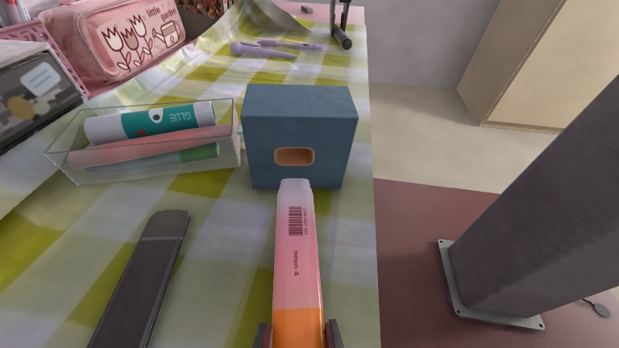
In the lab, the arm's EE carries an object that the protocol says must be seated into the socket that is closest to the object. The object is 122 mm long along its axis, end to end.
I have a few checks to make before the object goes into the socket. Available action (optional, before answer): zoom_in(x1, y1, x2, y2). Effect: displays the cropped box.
zoom_in(180, 110, 370, 300)
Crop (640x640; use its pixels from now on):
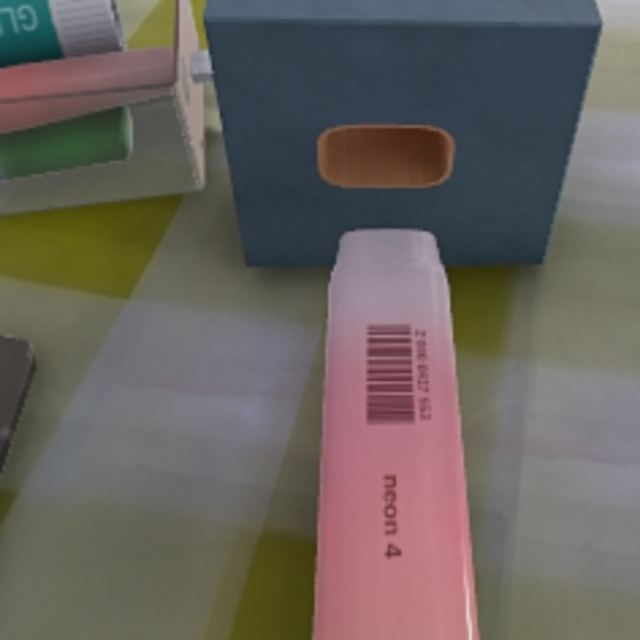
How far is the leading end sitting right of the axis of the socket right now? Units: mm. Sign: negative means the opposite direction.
-0.2
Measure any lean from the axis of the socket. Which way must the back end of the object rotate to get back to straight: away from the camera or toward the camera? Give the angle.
Toward the camera, 2.7°
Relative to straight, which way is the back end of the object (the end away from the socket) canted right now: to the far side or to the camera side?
Far side
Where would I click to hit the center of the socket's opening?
(386, 157)
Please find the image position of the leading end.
(387, 244)
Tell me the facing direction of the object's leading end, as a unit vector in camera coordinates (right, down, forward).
[-0.06, -0.76, 0.65]
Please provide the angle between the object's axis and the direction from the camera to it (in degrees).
51.3
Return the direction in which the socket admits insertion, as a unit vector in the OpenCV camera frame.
[-0.06, -0.73, 0.68]
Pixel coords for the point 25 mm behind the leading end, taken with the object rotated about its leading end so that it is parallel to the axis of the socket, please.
(390, 336)
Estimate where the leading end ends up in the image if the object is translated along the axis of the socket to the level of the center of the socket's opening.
(385, 157)
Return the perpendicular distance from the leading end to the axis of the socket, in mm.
0.3
